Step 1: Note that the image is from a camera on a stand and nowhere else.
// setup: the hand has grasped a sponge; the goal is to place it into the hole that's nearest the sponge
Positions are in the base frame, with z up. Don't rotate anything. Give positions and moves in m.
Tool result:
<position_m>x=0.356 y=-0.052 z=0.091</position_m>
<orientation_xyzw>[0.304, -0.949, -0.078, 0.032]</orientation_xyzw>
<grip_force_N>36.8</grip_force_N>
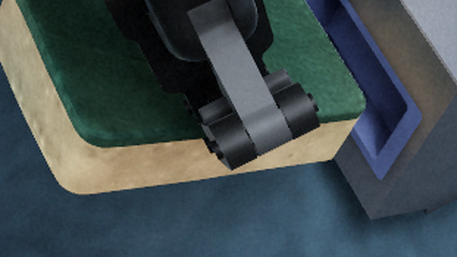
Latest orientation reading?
[0.304, -0.949, -0.078, 0.032]
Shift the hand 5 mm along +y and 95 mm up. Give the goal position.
x=0.356 y=-0.047 z=0.186
